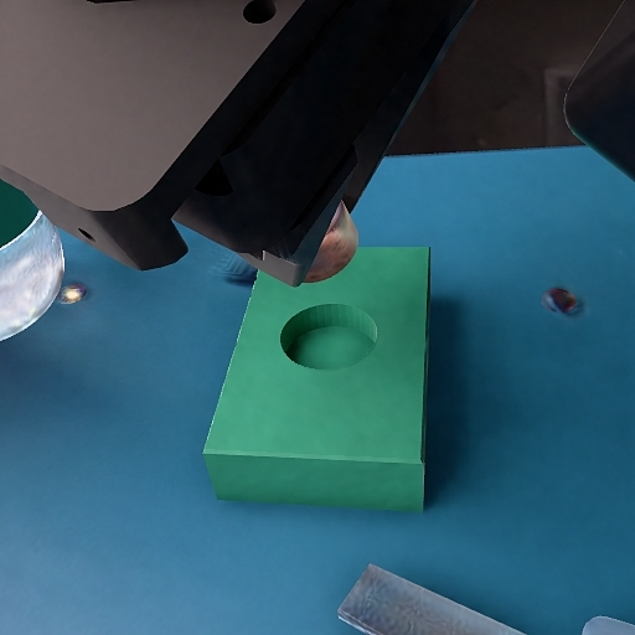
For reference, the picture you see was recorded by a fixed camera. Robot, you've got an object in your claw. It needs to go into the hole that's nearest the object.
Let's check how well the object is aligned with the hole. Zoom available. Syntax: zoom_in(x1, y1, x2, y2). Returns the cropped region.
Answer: zoom_in(210, 180, 460, 430)
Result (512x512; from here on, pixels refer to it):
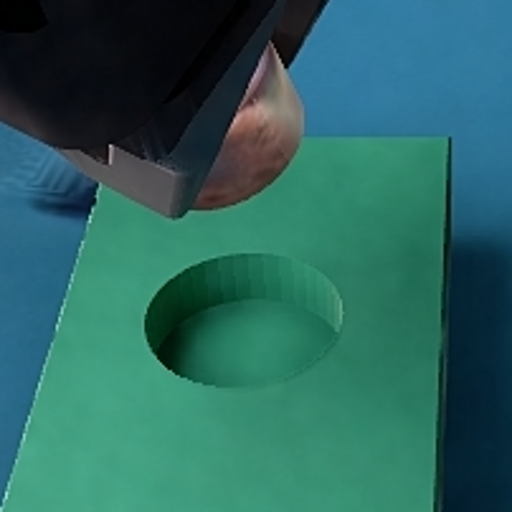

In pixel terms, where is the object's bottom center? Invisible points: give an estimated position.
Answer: [221, 138]

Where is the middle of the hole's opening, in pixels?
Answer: [243, 316]

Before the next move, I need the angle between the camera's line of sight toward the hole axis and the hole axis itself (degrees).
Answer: 47°

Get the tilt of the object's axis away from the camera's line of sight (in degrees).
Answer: 42°

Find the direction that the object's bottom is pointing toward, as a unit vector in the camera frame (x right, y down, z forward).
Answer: [0.32, 0.51, 0.80]

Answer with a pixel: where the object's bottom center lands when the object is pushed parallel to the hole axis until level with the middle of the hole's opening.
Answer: [242, 314]

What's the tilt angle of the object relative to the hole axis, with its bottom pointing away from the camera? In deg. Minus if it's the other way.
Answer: +14

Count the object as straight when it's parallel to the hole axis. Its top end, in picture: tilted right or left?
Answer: left

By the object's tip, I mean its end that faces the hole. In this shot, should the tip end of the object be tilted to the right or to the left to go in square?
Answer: It should be tilted to the left.
